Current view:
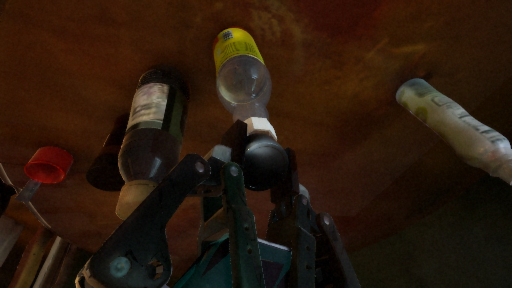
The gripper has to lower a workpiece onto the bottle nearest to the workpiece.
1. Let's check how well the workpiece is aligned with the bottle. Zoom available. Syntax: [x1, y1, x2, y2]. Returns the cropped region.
[200, 120, 300, 220]
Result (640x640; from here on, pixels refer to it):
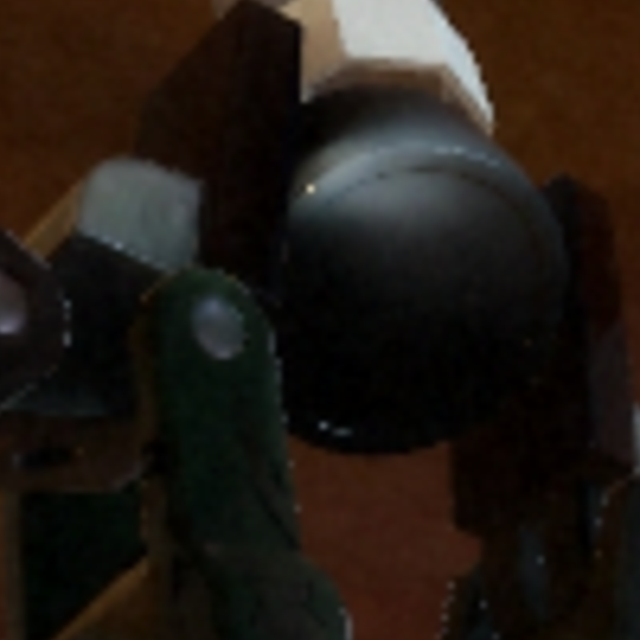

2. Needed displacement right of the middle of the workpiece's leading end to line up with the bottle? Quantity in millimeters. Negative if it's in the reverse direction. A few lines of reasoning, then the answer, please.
Leading end at (359, 230), bottle at (366, 153)
Gap along the axis ≈ 10.6 mm
Pushed straight on, it lands at (343, 165)
Its miss has a component of 25.3 px left
Scale that way ≈ 8.77 px/mm
Offset = 25.3 / 8.77 = 2.9 mm
So: 2.9

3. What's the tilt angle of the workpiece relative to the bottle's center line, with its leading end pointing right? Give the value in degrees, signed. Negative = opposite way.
-10

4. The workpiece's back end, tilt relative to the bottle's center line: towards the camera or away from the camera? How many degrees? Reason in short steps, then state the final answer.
If it were straight, the workpiece would be seen about 47° from end-on
It's seen about 32° from end-on
Its back end leans 47 - 32 = 15° towards the camera, so its leading end points away from the camera
So: Towards, 15°

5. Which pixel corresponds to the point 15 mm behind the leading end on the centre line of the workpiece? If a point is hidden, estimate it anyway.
(400, 298)

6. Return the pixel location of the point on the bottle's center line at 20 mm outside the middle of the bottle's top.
(399, 282)

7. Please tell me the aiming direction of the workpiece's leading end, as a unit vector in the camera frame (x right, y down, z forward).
[-0.27, -0.41, 0.87]

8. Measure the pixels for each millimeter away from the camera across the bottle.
6.3
